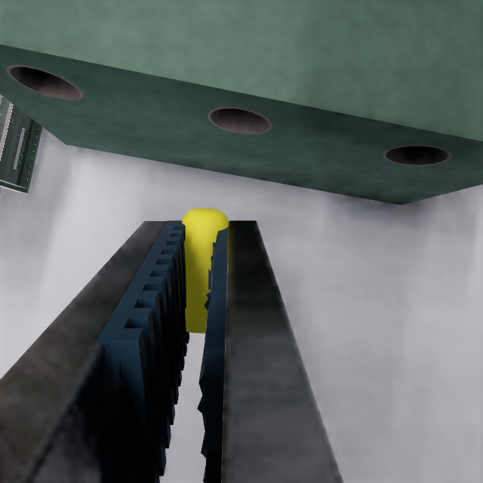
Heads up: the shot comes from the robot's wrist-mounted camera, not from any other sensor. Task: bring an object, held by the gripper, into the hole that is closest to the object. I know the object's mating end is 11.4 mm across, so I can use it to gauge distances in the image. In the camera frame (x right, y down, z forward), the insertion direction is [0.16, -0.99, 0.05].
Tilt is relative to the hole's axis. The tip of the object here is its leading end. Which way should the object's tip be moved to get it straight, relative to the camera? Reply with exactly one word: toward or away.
away

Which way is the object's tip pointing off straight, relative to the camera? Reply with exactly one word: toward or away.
toward

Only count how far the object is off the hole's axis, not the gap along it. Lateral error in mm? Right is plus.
-3.9 mm

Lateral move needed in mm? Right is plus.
3.9 mm

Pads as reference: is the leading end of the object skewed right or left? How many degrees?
right, 3°

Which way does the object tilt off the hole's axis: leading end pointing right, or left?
left

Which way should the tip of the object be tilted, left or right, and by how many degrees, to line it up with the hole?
Right, 7 degrees
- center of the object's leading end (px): [206, 208]
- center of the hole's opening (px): [239, 121]
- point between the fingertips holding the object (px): [201, 274]
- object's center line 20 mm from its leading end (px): [202, 302]
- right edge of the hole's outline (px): [268, 127]
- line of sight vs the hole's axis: 69°
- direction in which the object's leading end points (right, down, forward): [0.06, -0.98, -0.18]
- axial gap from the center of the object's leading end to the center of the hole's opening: 19.1 mm
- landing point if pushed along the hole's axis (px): [221, 117]
